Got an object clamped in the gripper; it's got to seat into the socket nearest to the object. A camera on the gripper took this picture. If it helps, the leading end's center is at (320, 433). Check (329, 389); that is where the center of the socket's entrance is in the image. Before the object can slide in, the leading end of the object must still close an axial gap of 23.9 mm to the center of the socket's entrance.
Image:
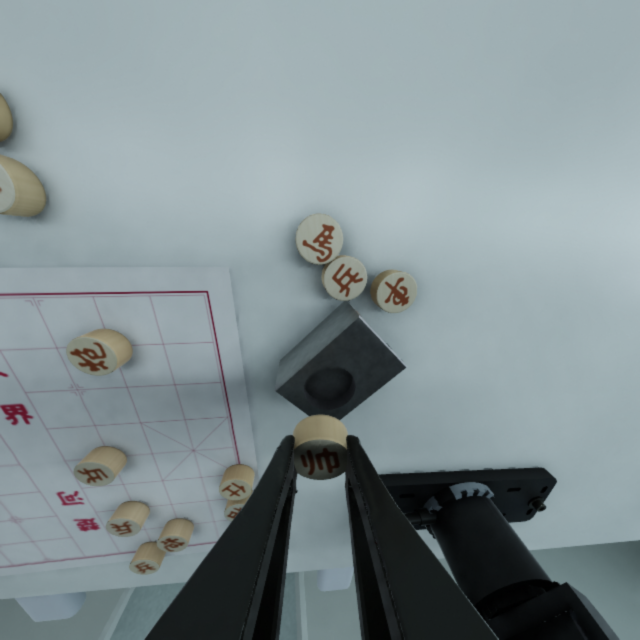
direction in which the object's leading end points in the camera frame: [0.00, -0.38, 0.92]
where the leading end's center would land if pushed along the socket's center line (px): (316, 397)
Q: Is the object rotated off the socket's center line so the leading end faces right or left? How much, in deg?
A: 5.4 degrees right
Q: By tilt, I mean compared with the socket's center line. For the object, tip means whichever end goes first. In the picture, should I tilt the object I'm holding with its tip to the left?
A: Yes
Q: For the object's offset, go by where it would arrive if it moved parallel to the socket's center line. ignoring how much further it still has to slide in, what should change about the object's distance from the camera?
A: make it closer
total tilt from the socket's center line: 5.6 degrees
